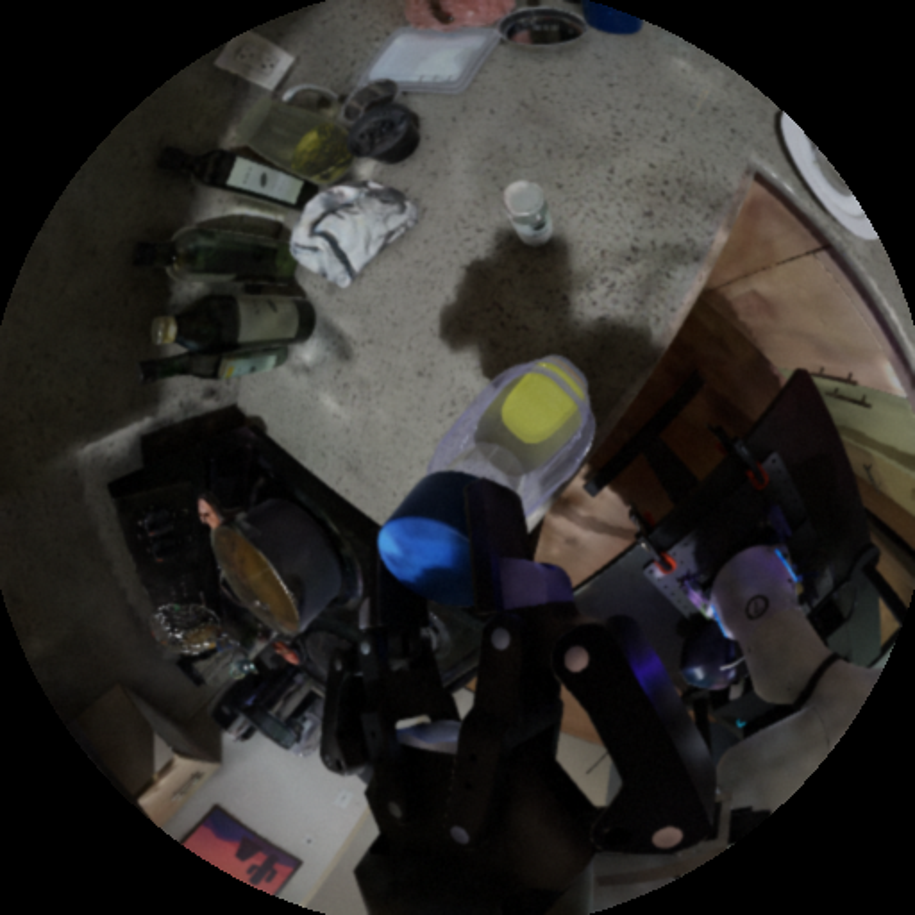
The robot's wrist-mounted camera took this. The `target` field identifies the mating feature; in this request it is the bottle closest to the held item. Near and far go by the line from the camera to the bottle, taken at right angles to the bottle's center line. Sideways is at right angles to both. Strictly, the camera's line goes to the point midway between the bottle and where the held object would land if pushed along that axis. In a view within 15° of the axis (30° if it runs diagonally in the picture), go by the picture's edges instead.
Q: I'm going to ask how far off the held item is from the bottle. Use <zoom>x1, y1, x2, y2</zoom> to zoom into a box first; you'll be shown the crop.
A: <zoom>390, 420, 570, 600</zoom>
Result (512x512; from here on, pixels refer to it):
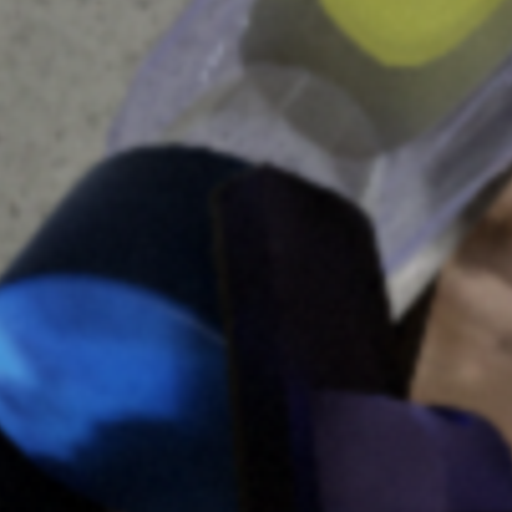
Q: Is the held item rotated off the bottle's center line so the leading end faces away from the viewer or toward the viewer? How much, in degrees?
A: toward, 10 deg
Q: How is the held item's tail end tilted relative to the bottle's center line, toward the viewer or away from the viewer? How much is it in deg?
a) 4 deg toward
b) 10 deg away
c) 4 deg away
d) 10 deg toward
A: b
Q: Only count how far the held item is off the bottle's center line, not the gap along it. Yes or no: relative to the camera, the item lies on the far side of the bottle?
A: No
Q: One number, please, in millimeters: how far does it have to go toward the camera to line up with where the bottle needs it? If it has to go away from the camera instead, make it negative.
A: -2.4 mm
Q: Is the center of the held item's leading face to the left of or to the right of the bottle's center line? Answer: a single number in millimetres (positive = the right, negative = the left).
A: 0.3
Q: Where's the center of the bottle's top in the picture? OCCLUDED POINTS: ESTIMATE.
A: (239, 223)
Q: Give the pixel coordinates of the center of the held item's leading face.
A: (207, 274)
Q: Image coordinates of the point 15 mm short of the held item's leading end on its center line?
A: (165, 352)
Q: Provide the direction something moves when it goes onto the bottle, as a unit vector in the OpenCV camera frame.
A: [0.34, -0.32, 0.88]
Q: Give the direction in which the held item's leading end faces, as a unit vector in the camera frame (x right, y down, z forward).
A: [0.35, -0.49, 0.80]
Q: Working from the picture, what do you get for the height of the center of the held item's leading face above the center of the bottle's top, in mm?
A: 19.0 mm
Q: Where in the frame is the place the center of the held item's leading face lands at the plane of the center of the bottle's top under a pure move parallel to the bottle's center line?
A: (249, 213)
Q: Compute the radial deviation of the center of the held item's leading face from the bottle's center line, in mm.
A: 2.4 mm
